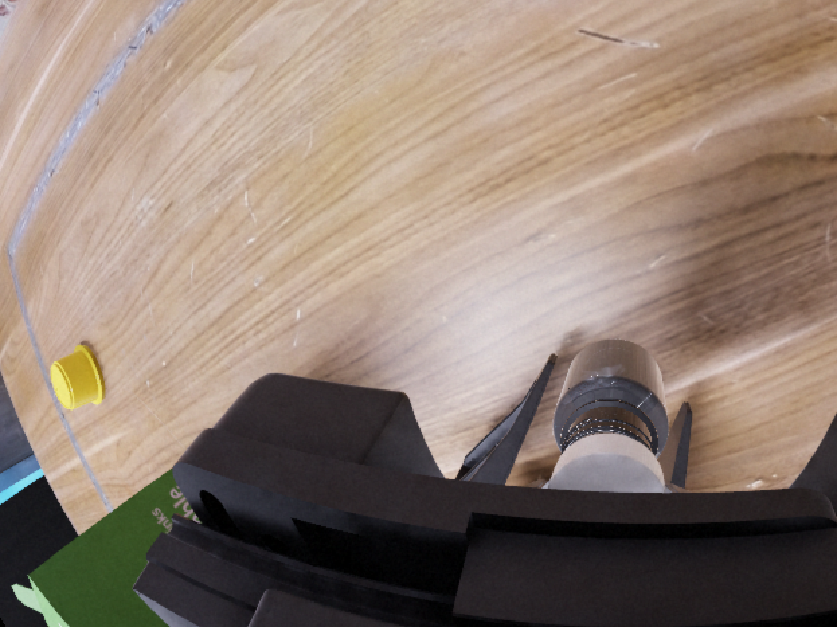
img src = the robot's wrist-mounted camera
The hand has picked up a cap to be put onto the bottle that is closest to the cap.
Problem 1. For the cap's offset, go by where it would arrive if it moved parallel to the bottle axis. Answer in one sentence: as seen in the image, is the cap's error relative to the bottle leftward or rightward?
Its error is rightward.
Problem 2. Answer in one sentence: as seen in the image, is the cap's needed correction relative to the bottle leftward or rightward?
Its needed correction is leftward.
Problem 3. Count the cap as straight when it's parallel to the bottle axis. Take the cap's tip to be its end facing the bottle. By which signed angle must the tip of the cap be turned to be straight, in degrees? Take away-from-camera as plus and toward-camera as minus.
-11°
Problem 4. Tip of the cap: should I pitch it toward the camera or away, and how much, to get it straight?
Toward, 11°
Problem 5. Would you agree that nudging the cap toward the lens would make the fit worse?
No
